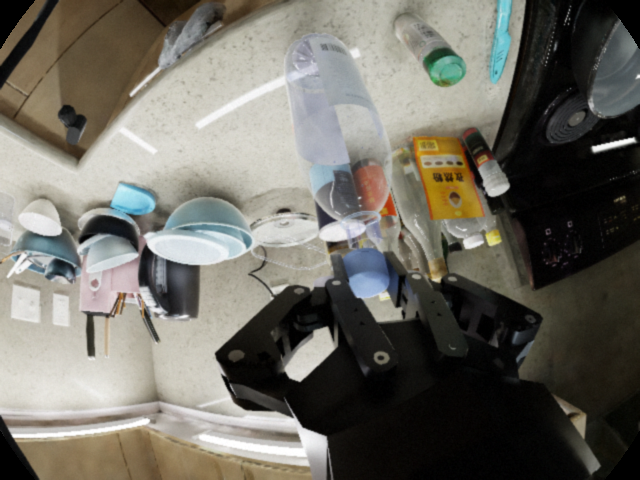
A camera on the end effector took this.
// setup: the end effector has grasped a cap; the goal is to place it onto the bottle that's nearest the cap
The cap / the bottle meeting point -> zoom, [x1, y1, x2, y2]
[310, 220, 410, 320]
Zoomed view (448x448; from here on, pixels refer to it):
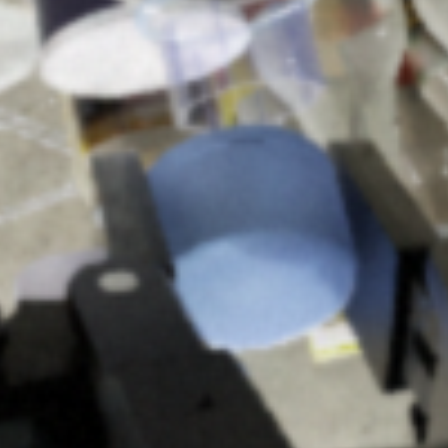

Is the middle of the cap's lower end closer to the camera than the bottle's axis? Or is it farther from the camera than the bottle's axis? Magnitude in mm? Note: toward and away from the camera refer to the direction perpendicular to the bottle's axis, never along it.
Hard to tell from this view: probably between 12.0 mm closer and 1.0 mm closer. I'd look again from closer, or from another side.

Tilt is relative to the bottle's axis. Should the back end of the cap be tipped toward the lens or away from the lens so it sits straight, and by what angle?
Away from the lens, 26.4°
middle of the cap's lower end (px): (236, 194)
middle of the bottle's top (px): (249, 106)
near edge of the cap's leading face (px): (220, 126)
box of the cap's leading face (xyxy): [135, 123, 334, 256]
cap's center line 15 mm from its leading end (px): (252, 275)
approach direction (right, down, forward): [-0.15, -0.93, 0.34]
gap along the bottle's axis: 14.9 mm
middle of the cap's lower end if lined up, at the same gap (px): (269, 197)
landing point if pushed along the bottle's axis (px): (216, 100)
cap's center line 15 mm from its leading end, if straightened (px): (255, 292)
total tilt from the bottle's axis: 26.4°
